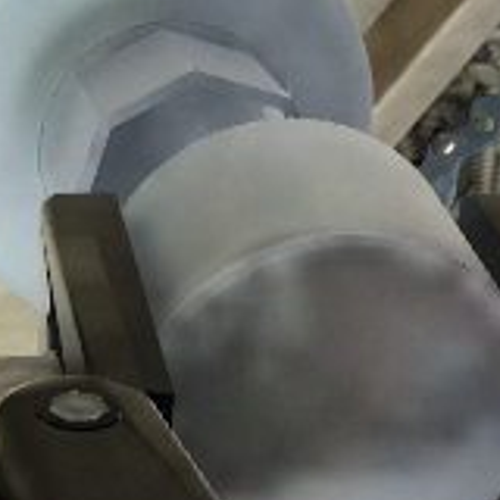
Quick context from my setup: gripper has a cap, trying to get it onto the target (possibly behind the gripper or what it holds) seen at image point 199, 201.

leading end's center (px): [273, 285]
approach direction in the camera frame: [-0.04, -0.36, 0.93]
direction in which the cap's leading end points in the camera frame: [-0.01, -0.45, 0.89]
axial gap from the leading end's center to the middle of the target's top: 23.1 mm
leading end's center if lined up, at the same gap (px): [245, 276]
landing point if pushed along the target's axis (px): [225, 209]
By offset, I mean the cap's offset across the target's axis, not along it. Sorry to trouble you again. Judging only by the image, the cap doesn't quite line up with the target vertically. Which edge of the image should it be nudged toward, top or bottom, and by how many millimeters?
Top, 0.9 mm
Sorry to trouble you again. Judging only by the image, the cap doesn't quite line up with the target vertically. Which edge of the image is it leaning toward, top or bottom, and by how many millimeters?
Bottom, 0.9 mm
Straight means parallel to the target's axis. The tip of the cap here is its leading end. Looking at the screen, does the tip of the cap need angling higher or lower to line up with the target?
Lower
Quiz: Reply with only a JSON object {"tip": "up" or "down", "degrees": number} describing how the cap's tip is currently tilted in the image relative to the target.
{"tip": "up", "degrees": 6}
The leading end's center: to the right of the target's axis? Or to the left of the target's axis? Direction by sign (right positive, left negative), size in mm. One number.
2.7
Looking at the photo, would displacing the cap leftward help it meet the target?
Yes
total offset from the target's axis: 2.8 mm
